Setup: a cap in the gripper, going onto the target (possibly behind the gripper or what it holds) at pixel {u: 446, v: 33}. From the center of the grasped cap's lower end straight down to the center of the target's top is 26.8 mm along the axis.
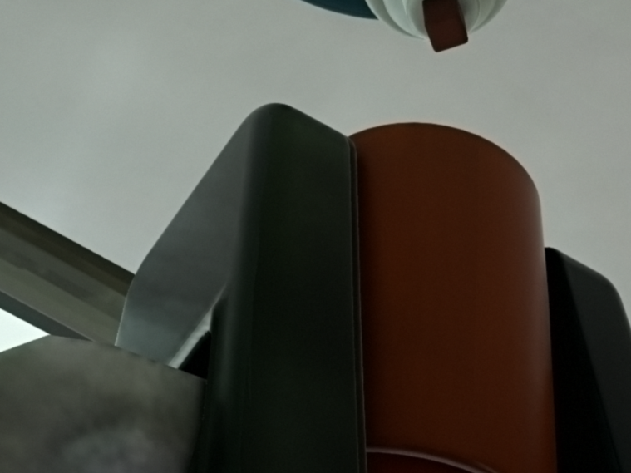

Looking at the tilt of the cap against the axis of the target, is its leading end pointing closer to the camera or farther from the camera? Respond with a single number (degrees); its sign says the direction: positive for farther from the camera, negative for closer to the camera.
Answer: -14
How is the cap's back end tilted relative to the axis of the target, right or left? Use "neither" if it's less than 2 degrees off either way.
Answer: Left
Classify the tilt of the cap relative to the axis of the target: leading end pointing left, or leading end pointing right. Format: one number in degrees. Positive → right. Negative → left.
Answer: 8
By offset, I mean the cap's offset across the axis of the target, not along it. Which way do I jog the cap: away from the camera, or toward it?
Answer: toward
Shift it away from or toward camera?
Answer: Toward
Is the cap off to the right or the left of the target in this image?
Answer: The left
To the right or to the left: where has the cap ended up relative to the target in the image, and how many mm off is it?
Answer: To the left, 4 mm
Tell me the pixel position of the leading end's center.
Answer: (421, 205)
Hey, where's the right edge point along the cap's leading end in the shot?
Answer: (541, 205)
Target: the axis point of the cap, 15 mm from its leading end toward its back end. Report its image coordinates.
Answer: (405, 374)
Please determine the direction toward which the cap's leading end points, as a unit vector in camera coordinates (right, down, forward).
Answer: [0.12, -0.65, 0.75]
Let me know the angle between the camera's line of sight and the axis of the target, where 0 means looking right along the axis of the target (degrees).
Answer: 25
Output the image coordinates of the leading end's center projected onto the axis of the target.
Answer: (469, 178)
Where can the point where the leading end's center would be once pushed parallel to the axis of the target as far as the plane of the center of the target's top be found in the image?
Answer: (410, 56)
